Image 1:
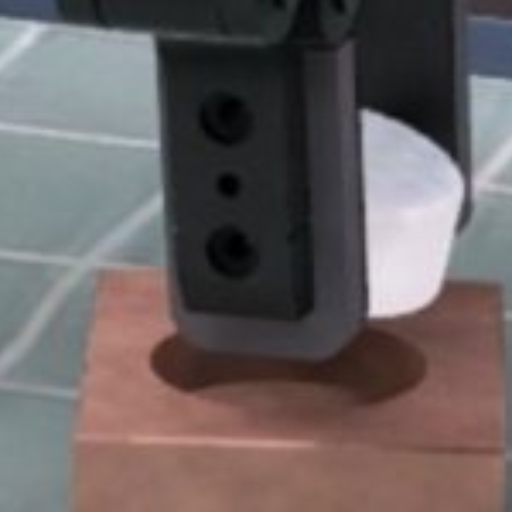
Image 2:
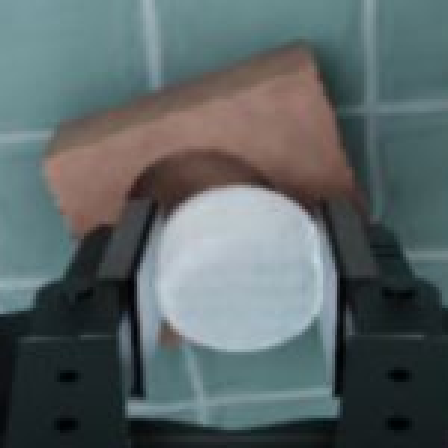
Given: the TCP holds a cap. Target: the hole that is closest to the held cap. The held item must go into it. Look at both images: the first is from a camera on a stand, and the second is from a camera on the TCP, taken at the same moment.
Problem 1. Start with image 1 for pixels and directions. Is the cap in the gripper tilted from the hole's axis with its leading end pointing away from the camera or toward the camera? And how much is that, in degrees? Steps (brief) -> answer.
If it were straight, the cap would be seen about 71° from end-on
It's seen about 66° from end-on
Its back end leans 71 - 66 = 5° toward the camera, so its leading end points away from the camera
Answer: Away, 5 deg
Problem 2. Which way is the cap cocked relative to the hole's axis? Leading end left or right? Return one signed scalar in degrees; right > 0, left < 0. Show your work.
Leading end at (313, 256)
10 mm back along its center line: (333, 180)
If it were straight, that would be at (316, 175)
The difference has a component of 17.6 px right
At about 8.59 px/mm, that's 17.6 / 8.59 = 2.0 mm
Its back end leans asin(2.0 / 10) = 12° that way, so its leading end points left
Answer: -12
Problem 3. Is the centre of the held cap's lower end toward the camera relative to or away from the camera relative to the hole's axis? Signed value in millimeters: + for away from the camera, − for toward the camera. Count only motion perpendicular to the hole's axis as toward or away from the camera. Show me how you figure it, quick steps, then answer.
Image 1: leading end at (313, 256), hole at (288, 362)
Image 2: leading end at (239, 248), hole at (202, 224)
Let g be the gap along the axis, d the offset away from image 1's camera, and s the offset to the right in image 1
s ≈ 2.5 mm
In image 1 it looks 12.5 mm out along the axis: 0.94 g + 0.34 d = 12.5
In image 2 it looks 7.1 mm across the axis (right is positive): 0.92 d + 0.4 s = 7.1
Solving: g = 10.9 mm, d = 6.6 mm
Answer: 6.6
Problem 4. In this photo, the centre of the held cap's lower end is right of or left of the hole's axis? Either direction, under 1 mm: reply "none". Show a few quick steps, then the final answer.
Leading end at (313, 256), hole at (288, 362)
Gap along the axis ≈ 10.9 mm
Pushed straight in, it lands at (311, 344)
Its miss has a component of 21.7 px right
Scale that way ≈ 8.54 px/mm
Offset = 21.7 / 8.54 = 2.5 mm
Answer: Right
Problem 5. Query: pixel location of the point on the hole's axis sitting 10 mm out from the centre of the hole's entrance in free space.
(291, 281)
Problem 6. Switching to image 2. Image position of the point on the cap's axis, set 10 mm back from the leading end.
(239, 284)
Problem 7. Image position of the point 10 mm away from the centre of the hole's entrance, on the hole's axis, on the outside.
(201, 246)
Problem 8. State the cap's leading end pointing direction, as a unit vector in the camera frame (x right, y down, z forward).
[-0.02, -0.48, 0.88]
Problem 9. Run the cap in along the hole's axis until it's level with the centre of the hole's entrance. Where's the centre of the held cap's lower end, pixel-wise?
(237, 223)
